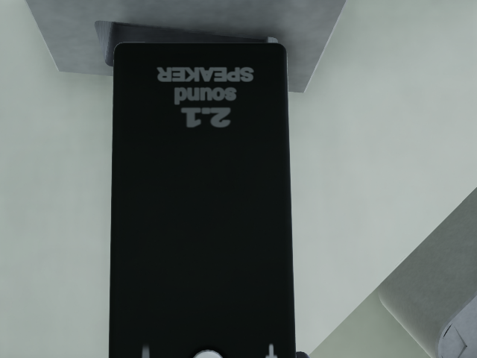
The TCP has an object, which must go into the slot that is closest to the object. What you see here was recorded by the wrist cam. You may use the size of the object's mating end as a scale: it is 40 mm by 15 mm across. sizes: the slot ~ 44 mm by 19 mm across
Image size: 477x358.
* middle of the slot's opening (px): (187,52)
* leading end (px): (201,53)
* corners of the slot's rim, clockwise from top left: (92,19), (279,38), (266,80), (106,66)
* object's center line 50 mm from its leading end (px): (203,260)
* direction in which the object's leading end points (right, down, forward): [-0.02, -0.99, 0.12]
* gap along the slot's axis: 3 mm
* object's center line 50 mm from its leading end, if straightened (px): (186,256)
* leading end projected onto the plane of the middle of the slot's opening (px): (202,43)
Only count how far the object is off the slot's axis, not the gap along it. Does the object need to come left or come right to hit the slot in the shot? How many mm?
Left, 4 mm
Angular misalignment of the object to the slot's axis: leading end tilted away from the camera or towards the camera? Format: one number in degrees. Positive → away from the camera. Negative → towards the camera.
-13
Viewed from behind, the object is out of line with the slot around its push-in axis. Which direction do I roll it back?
Clockwise
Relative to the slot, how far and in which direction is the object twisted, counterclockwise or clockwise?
It's twisted 3° counterclockwise.
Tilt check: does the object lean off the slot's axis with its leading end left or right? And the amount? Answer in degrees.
left, 5°
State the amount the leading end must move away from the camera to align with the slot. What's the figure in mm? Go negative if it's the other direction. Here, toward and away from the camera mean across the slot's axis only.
5
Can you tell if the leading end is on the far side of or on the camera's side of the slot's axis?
camera's side
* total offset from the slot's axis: 6 mm
